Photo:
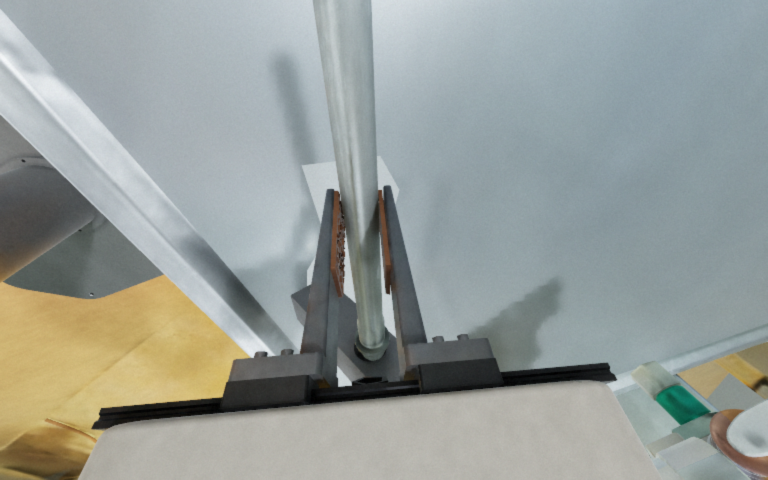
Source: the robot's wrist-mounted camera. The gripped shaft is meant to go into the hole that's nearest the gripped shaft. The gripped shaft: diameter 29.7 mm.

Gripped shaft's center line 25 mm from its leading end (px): (372, 335)
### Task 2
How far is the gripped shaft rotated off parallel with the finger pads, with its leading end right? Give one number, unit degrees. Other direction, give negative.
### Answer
0
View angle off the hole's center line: 36°
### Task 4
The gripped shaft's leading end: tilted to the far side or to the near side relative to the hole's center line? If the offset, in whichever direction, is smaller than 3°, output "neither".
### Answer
Far side
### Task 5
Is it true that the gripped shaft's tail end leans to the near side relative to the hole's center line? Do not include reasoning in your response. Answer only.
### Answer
Yes
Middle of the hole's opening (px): (370, 346)
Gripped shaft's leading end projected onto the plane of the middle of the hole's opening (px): (373, 350)
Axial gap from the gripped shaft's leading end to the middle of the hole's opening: 1.8 mm
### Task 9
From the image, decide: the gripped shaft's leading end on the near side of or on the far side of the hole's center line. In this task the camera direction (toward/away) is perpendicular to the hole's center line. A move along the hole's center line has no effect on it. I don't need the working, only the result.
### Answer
Near side
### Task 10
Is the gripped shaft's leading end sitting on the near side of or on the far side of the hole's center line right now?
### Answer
Near side
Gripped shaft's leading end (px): (373, 349)
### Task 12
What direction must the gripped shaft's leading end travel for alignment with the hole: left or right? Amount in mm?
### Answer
2.3 mm left
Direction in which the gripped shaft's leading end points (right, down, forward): [0.02, 0.75, 0.66]
